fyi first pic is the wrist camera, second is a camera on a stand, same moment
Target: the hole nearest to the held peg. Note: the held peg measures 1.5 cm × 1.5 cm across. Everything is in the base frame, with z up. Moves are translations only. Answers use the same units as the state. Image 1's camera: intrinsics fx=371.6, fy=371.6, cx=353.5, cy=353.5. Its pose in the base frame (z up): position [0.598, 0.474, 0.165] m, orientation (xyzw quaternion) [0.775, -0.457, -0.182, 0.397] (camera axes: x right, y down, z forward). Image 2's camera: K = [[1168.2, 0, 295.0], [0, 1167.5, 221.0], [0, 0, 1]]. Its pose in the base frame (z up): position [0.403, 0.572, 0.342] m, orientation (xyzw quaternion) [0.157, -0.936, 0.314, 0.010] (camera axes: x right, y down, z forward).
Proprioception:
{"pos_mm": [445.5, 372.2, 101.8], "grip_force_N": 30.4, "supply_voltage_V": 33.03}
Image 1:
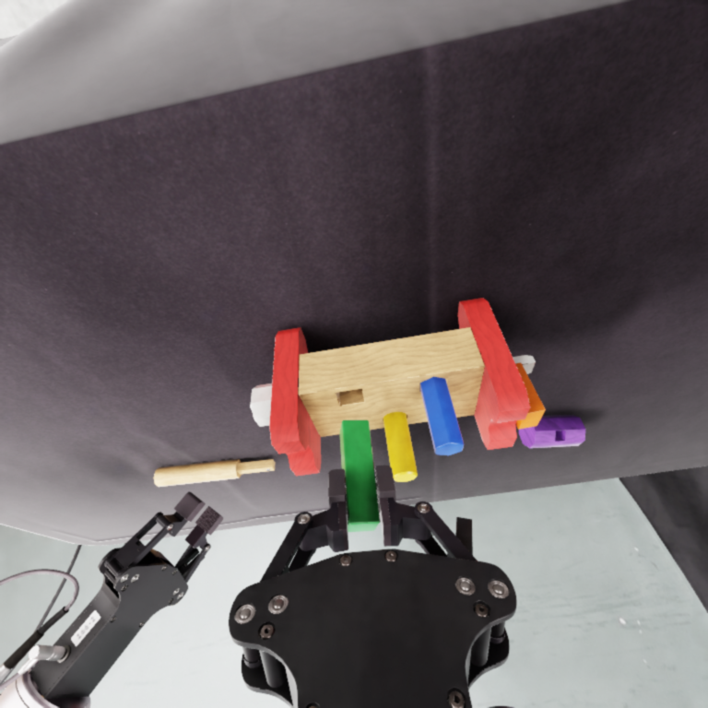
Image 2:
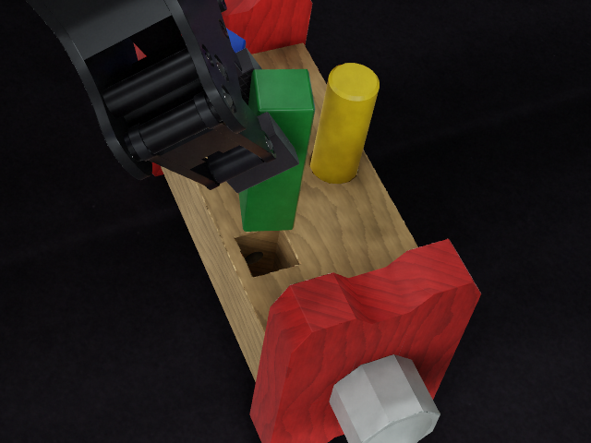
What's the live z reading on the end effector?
101.8

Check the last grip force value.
30.4 N

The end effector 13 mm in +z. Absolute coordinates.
[445.5, 372.2, 114.8]

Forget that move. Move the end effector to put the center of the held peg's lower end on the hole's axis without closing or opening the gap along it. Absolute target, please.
[443.3, 371.3, 101.8]
